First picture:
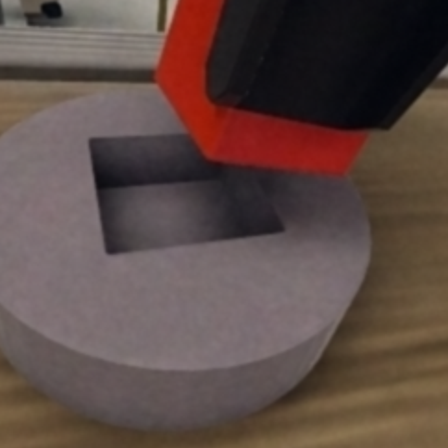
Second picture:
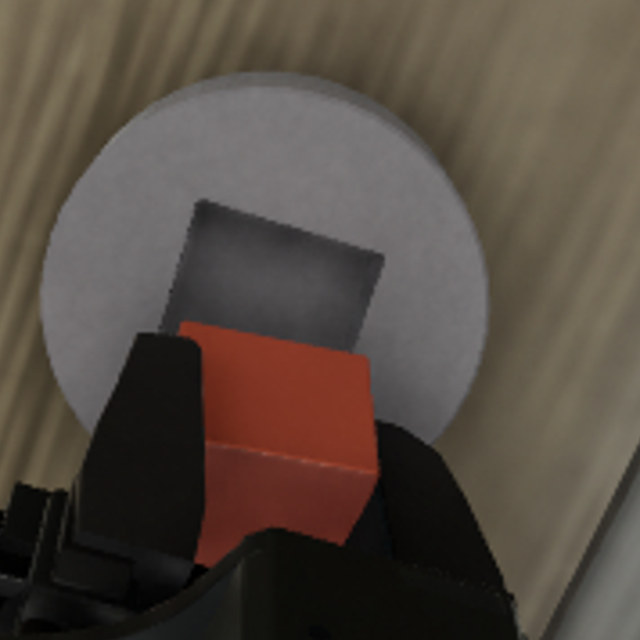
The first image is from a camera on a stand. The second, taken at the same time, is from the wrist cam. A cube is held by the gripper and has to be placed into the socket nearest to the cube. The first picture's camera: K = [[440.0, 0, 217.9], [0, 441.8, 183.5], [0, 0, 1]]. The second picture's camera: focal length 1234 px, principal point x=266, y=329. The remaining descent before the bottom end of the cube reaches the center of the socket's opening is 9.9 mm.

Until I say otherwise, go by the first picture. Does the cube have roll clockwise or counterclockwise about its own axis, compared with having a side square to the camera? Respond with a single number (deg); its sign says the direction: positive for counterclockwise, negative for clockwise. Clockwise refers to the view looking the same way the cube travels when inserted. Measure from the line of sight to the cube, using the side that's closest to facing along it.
36
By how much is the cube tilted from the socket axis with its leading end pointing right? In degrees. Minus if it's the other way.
-11
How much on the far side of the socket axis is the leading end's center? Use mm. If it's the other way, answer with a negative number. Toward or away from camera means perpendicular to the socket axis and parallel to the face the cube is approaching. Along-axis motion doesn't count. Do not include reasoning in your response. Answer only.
7.1
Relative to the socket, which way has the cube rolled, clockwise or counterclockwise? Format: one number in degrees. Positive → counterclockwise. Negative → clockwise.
4
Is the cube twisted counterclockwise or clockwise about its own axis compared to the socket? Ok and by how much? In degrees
Counterclockwise, 4°
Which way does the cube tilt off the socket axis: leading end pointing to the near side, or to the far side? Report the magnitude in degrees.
Near side, 10°
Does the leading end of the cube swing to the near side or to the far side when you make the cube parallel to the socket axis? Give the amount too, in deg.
Far side, 10°
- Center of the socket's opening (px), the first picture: x=180, y=181
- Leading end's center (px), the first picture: x=245, y=127
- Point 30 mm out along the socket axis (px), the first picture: x=200, y=22
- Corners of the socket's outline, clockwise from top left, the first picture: x=87, y=137, x=230, y=131, x=287, y=232, x=105, y=255
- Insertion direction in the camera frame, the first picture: [-0.15, 0.76, 0.63]
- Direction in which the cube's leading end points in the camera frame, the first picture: [-0.35, 0.81, 0.47]
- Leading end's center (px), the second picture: x=256, y=410
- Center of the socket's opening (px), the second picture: x=264, y=315
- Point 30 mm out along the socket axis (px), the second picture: x=259, y=383
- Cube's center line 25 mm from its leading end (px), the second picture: x=252, y=518
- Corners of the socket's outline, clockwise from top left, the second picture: x=197, y=197, x=386, y=255, x=327, y=426, x=146, y=373
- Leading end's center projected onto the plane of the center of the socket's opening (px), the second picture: x=257, y=386
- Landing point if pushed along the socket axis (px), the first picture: x=235, y=168
